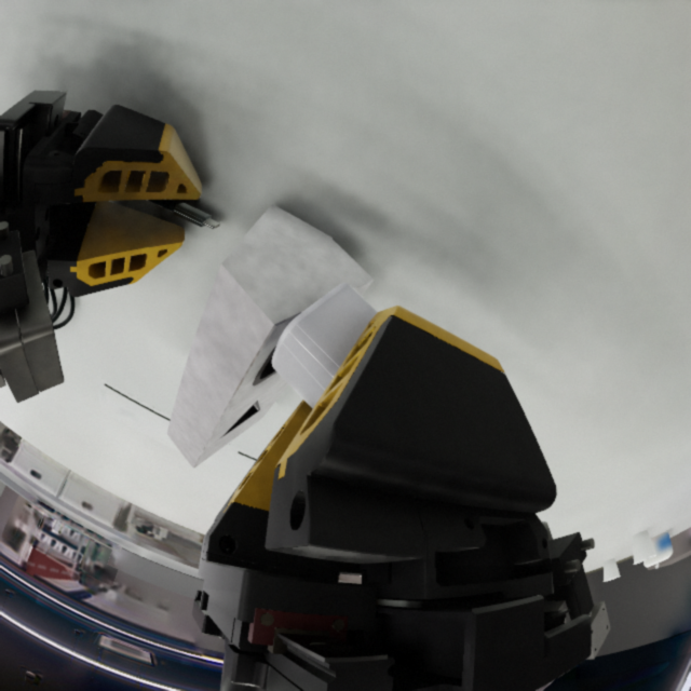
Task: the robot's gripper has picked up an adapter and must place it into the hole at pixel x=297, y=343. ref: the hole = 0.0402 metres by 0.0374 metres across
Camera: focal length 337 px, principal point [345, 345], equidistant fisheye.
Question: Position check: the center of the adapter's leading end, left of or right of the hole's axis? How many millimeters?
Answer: right, 7.6 mm
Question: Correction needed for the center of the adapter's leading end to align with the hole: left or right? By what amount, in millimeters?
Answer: left, 7.6 mm
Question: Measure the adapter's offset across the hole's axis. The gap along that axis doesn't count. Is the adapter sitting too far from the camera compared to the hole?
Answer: No
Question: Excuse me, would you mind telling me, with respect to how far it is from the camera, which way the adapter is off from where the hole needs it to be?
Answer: Too near the camera
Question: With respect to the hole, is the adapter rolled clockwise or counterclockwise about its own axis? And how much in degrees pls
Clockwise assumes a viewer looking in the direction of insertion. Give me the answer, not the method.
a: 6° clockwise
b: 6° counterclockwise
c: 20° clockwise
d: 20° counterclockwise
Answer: d
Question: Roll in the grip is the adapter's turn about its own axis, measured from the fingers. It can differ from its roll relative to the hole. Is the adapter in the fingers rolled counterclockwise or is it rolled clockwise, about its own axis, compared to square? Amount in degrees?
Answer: counterclockwise, 15°
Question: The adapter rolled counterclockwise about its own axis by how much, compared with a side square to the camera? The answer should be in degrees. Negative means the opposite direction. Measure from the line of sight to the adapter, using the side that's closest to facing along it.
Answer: -29
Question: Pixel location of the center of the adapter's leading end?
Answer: [305, 324]
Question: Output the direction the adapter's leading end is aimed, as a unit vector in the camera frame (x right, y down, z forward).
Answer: [-0.70, -0.71, 0.08]
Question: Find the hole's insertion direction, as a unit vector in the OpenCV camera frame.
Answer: [-0.68, -0.72, 0.11]
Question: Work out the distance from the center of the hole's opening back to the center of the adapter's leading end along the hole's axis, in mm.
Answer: 4.0 mm
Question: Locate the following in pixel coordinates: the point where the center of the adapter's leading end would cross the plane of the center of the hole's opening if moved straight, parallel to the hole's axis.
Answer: [298, 316]
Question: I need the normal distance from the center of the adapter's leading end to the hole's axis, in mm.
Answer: 33.8 mm
